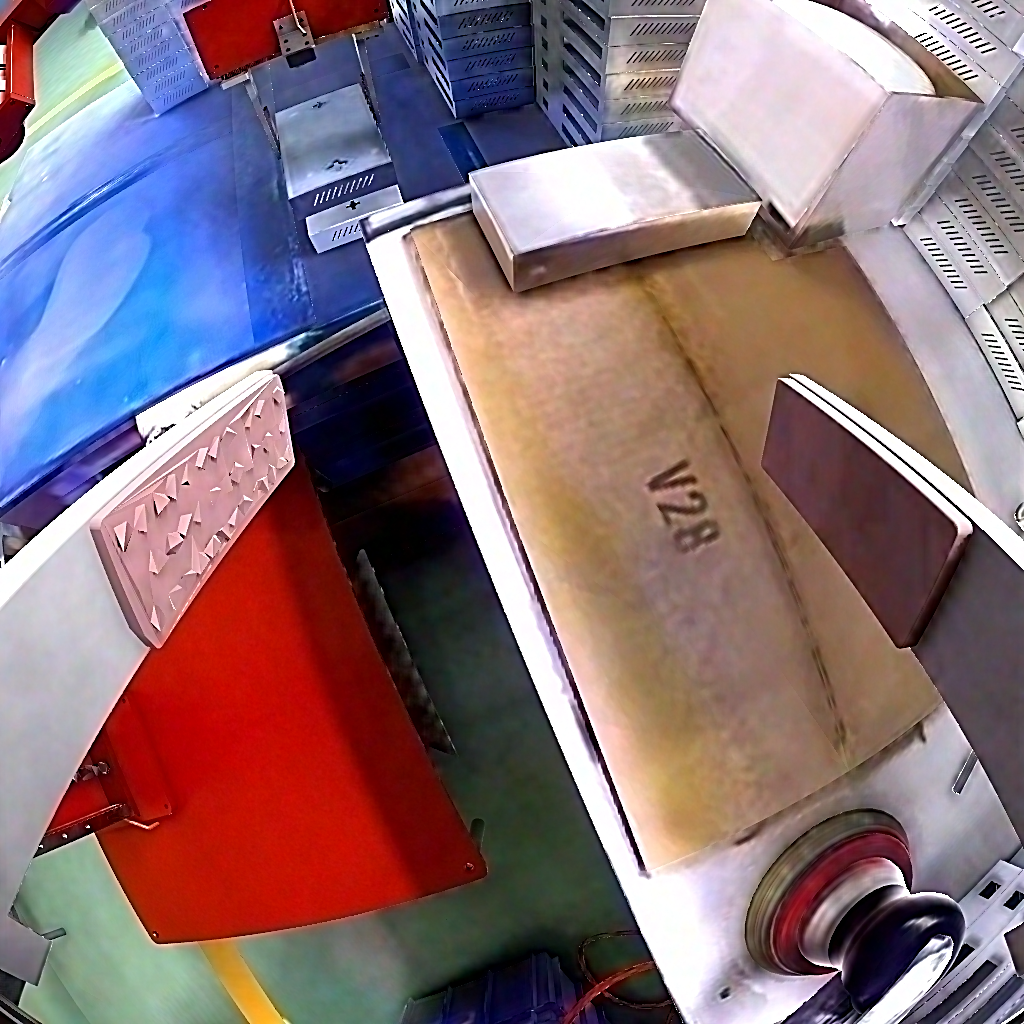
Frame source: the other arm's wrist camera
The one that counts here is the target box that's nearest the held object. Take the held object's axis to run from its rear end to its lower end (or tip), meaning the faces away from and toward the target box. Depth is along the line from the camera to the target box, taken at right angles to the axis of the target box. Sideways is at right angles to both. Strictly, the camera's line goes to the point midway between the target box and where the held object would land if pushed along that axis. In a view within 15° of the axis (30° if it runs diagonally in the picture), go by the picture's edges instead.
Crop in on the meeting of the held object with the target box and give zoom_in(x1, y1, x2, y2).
zoom_in(200, 100, 440, 340)
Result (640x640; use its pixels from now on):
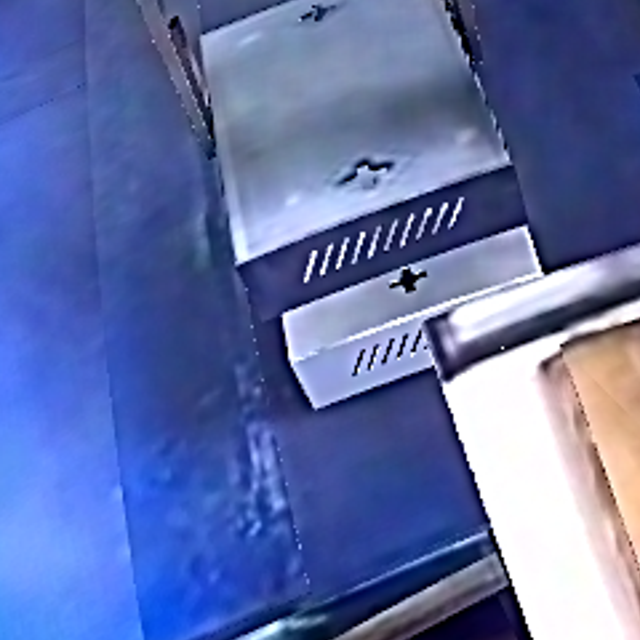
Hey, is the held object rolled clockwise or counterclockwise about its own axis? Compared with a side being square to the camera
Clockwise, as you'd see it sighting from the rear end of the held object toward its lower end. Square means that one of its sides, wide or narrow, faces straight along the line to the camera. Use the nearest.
clockwise
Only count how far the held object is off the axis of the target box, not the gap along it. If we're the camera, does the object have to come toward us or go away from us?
away from us
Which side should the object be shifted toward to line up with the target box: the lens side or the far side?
the far side
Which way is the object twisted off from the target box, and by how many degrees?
Counterclockwise, 2°
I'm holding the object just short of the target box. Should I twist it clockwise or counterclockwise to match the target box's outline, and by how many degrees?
Clockwise, 2 degrees.
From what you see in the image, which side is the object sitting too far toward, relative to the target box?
The left
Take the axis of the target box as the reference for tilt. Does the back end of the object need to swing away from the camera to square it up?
No
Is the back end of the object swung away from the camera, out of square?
Yes
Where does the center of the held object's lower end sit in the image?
[357, 144]
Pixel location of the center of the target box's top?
[380, 180]
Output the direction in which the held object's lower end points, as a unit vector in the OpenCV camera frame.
[0.02, 0.23, 0.97]
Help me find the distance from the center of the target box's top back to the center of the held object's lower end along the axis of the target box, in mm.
26 mm
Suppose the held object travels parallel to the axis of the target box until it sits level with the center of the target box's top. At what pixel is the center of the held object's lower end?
[376, 193]
